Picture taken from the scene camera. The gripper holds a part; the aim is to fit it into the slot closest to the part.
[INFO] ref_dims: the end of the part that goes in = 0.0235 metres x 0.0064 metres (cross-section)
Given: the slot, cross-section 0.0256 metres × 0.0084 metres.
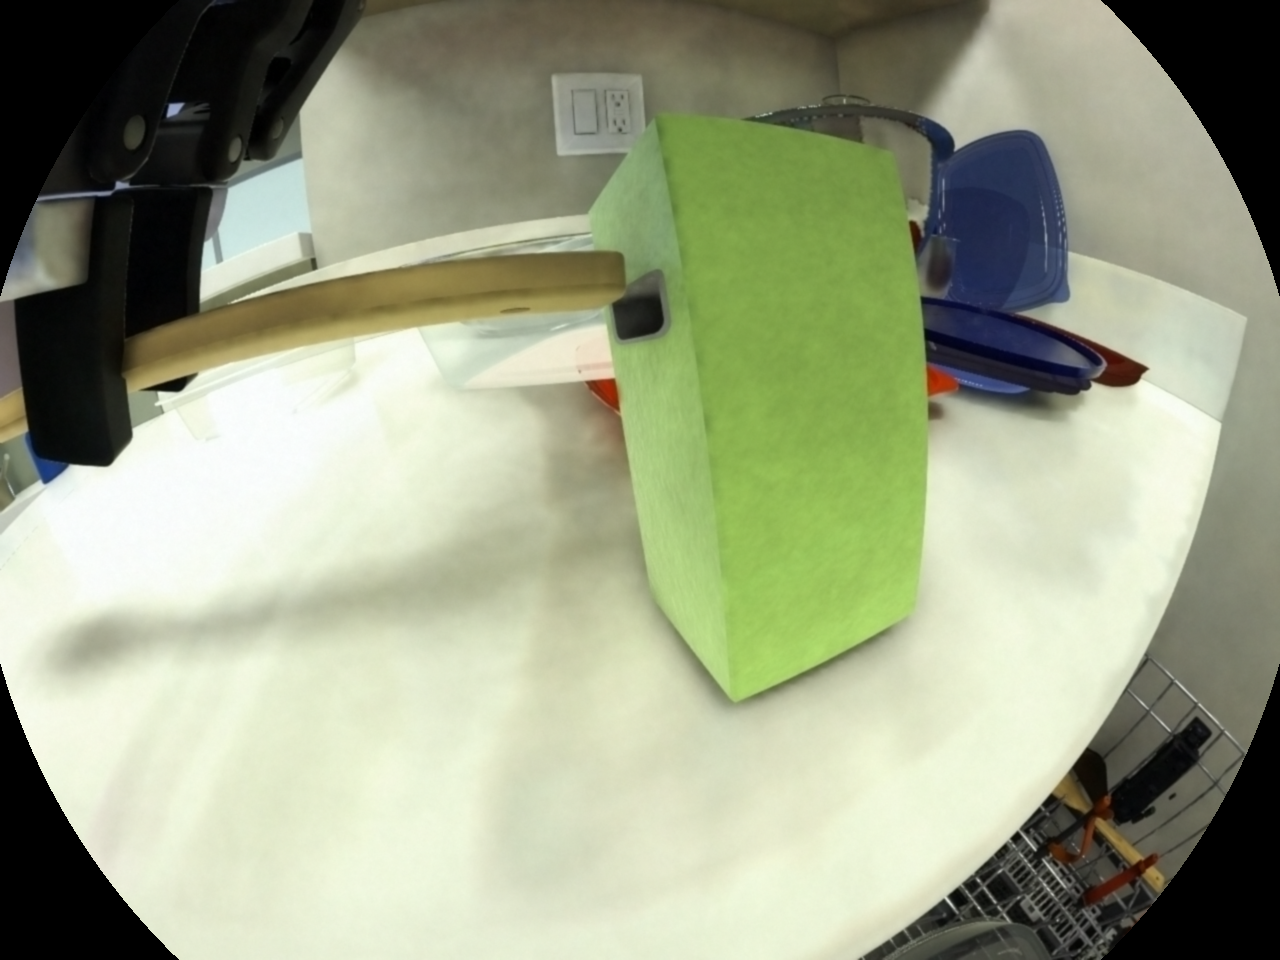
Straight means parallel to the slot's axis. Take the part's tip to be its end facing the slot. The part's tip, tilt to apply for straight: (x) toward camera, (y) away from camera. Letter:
x
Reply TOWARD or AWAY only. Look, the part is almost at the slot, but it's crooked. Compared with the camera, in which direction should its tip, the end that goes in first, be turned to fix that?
TOWARD
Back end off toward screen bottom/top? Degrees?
Toward screen top, 6°
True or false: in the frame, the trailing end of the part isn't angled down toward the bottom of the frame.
True
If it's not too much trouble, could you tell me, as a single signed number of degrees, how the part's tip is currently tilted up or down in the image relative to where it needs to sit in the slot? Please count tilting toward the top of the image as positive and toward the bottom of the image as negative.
-6°
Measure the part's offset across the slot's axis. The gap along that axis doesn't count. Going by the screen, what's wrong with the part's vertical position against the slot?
It's high
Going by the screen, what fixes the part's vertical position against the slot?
Bring it lower
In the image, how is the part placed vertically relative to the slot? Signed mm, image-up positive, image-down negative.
+5.1 mm
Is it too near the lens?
Yes
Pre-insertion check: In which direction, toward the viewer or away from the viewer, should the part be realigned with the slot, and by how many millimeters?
Away from the viewer, 3.7 mm
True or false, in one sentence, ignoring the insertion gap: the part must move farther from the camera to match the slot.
True, it must move farther from the camera.
